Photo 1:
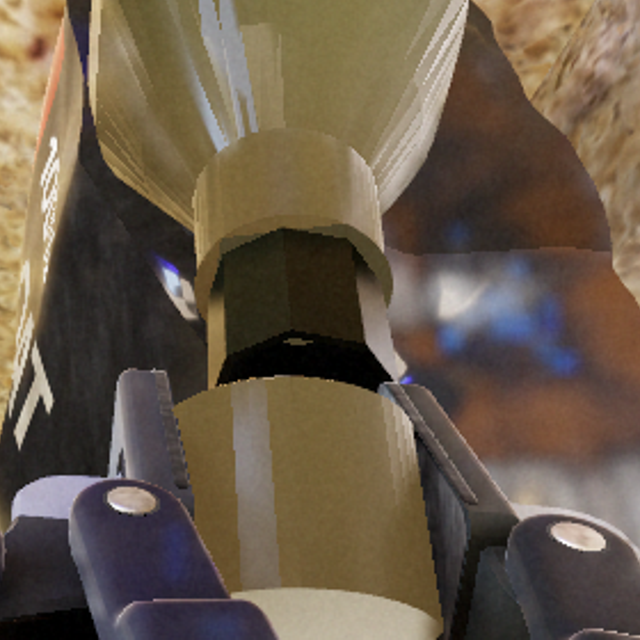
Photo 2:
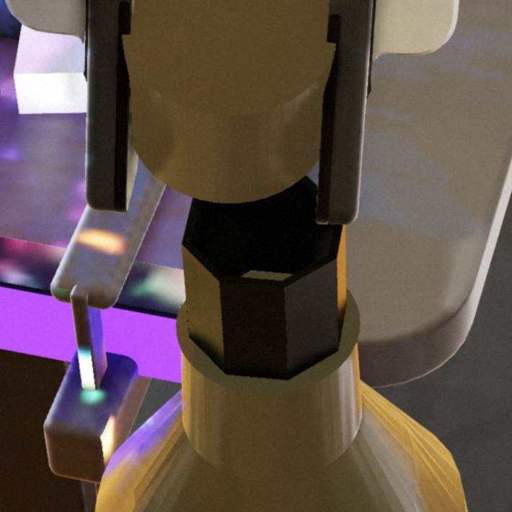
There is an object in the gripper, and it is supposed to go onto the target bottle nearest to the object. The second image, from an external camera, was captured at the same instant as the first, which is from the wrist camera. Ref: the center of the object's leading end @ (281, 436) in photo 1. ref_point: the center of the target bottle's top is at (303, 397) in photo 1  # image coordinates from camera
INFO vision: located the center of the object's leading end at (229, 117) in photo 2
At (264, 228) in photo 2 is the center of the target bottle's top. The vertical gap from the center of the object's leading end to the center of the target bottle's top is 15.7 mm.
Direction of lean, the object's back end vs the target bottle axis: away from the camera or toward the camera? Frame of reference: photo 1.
Away

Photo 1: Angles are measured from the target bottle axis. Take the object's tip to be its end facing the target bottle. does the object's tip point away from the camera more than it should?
no

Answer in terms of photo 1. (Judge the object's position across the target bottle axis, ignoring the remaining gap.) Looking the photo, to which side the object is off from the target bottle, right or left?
Left

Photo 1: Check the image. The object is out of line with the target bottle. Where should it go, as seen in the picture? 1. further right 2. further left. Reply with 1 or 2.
1

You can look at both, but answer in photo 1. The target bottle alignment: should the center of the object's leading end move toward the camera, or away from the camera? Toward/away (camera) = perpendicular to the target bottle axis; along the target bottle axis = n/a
Away

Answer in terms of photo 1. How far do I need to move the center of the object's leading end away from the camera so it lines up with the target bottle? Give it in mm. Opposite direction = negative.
9.9

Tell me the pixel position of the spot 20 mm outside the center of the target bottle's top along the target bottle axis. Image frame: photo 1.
(314, 513)

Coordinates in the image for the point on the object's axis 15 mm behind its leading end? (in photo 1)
(290, 550)

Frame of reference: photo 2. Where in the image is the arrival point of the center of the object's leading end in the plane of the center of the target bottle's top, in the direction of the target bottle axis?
(233, 187)

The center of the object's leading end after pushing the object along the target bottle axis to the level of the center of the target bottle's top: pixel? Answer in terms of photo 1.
(275, 349)

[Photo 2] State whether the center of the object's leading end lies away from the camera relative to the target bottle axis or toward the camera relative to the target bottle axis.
Away
